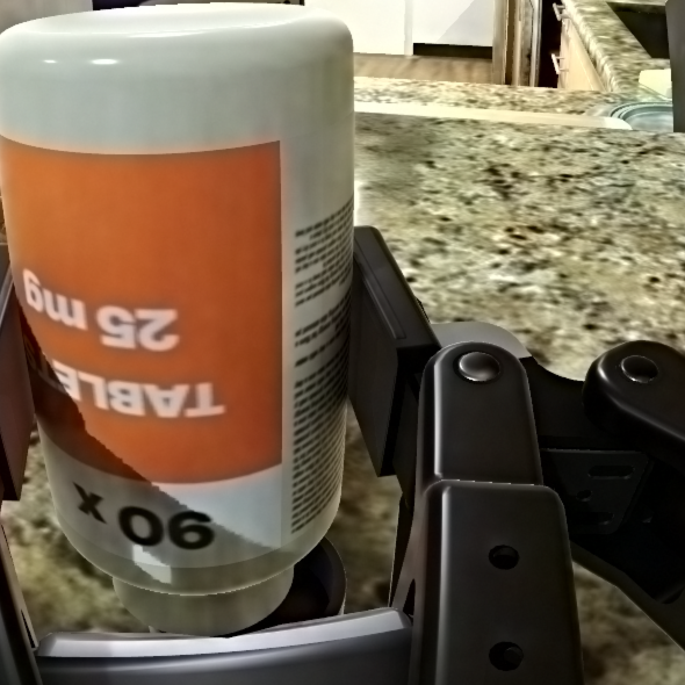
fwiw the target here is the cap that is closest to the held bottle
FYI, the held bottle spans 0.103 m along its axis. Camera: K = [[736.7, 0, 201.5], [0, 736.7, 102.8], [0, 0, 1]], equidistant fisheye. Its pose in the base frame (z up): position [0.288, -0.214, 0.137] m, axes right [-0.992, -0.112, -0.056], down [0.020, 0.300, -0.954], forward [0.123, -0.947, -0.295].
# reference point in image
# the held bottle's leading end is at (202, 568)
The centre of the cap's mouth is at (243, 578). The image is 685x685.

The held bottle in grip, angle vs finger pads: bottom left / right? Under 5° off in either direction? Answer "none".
none
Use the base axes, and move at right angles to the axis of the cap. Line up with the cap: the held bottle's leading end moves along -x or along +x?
-x
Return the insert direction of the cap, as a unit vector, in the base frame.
[0.00, 0.00, -1.00]
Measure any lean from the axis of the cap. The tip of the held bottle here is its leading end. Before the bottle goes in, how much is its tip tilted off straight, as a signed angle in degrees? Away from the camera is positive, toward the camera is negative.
-5°
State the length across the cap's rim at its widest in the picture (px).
180
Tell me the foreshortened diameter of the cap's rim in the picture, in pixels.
136
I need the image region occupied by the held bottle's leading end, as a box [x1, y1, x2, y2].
[112, 510, 293, 636]
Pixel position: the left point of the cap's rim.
(153, 583)
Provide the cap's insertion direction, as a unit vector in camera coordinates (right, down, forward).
[0.06, 0.95, 0.30]
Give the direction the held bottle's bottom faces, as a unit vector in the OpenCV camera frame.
[0.05, 0.98, 0.20]
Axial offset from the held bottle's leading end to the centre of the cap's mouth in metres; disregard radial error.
0.0042 m
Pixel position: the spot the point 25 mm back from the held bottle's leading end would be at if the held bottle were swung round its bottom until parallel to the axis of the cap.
(194, 485)
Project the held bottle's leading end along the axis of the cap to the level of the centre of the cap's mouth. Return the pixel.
(203, 580)
